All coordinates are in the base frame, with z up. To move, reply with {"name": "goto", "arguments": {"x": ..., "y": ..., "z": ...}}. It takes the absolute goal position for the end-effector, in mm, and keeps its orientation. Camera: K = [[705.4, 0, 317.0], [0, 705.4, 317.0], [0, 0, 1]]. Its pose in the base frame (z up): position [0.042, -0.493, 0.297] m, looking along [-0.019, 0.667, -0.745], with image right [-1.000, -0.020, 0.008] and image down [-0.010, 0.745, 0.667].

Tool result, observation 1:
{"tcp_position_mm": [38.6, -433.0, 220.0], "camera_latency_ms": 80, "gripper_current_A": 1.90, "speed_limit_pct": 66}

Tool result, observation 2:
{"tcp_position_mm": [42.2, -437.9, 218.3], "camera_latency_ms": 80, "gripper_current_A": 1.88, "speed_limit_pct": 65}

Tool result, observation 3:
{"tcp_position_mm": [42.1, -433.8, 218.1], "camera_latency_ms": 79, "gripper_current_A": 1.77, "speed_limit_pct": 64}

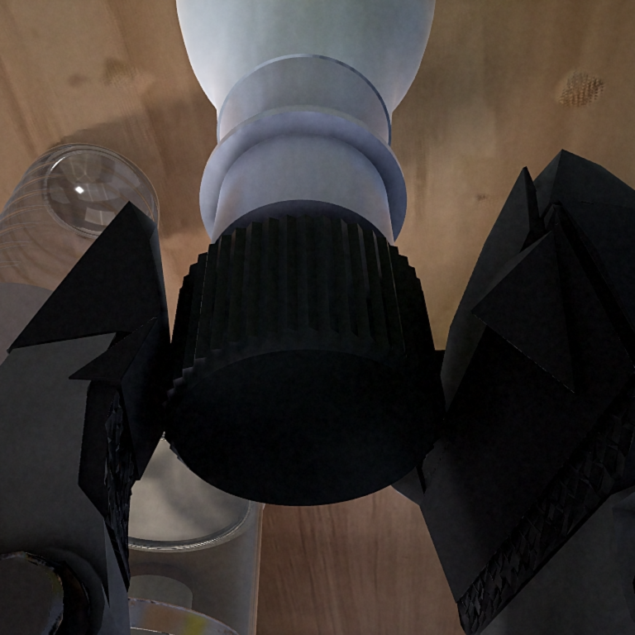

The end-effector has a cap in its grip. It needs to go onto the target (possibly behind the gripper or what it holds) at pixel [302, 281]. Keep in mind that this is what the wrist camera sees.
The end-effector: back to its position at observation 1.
{"name": "goto", "arguments": {"x": 38.6, "y": -433.0, "z": 220.0}}

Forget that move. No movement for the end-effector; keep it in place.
{"name": "goto", "arguments": {"x": 42.1, "y": -433.8, "z": 218.1}}

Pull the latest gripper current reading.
1.77 A
